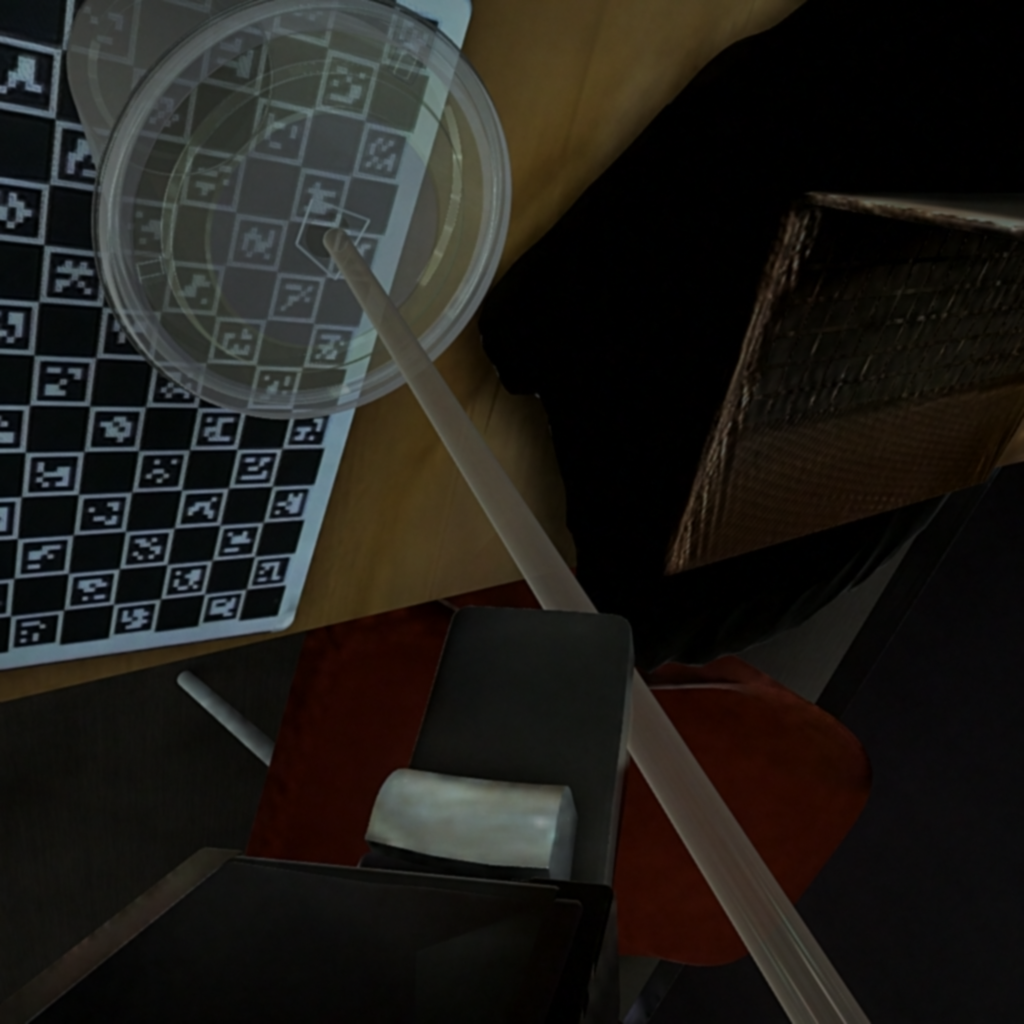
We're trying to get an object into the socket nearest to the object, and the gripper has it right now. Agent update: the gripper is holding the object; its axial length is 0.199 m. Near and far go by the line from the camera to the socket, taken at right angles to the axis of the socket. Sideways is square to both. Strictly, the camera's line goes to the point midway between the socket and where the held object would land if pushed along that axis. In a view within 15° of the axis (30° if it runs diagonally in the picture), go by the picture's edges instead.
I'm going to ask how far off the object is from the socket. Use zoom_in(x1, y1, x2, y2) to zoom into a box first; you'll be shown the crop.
zoom_in(290, 160, 430, 300)
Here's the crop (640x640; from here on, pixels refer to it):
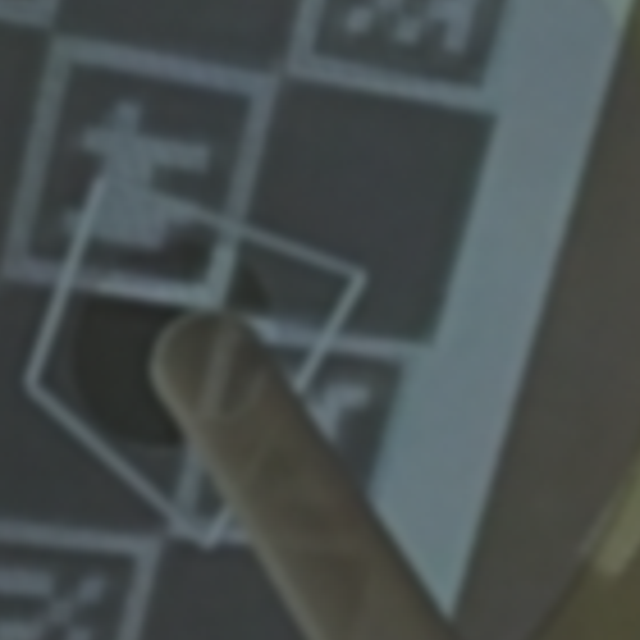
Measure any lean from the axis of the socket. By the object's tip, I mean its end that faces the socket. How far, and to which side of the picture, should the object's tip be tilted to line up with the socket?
5° to the left
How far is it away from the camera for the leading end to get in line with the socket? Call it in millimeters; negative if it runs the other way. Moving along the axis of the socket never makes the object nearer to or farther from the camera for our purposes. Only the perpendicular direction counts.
0
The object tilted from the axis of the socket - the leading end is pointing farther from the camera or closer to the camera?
Farther
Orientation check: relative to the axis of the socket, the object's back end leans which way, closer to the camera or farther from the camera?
Closer
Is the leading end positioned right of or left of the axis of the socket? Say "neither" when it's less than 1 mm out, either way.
neither
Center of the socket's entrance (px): (204, 362)
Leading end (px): (210, 365)
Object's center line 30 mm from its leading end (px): (363, 608)
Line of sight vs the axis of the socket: 32 degrees
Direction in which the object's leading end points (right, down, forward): [-0.37, -0.58, 0.72]
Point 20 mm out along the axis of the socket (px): (368, 530)
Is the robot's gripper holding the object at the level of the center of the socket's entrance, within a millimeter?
Yes
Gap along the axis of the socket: 1 mm
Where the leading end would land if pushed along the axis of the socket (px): (204, 359)
